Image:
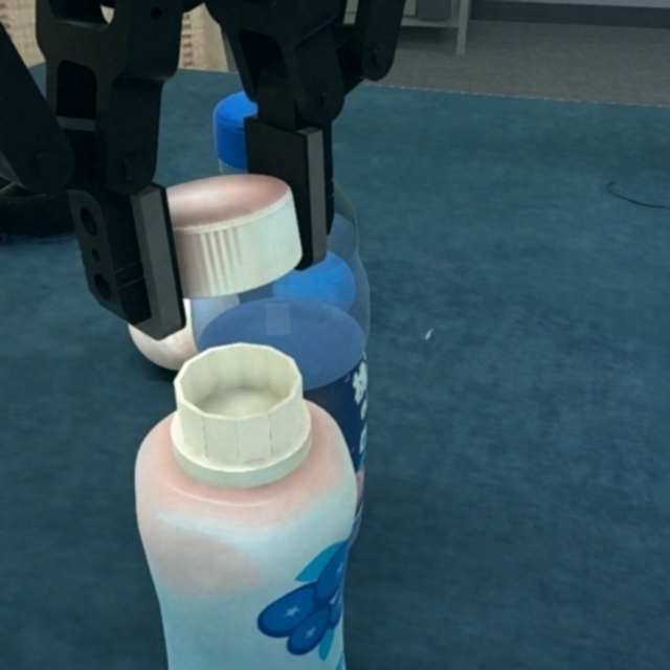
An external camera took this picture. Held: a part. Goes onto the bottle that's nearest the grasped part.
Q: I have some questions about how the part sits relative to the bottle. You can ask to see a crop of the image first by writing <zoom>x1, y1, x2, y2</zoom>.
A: <zoom>20, 140, 420, 540</zoom>
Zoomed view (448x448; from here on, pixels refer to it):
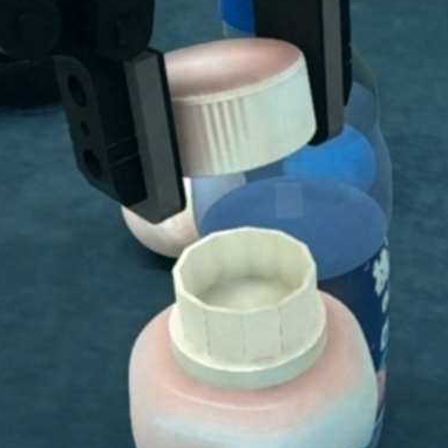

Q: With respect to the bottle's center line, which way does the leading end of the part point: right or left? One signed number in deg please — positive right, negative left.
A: +6

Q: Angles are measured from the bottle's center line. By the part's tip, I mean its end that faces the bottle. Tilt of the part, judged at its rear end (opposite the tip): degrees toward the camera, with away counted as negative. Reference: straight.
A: -10°

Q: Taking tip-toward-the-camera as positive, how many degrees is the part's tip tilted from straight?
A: 10 degrees

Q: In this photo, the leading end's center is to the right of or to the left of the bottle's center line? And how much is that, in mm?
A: left, 1.5 mm

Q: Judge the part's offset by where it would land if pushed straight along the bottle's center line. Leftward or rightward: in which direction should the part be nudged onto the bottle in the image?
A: Rightward

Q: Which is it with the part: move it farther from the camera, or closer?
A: Move it closer to the camera, 2.5 mm.

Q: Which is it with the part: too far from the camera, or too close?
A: Too far from the camera, 2.5 mm.
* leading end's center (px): (227,140)
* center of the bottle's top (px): (244,268)
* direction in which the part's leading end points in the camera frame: [0.13, 0.89, 0.44]
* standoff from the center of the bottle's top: 34.1 mm
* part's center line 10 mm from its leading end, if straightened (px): (224,101)
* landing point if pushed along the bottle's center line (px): (237,262)
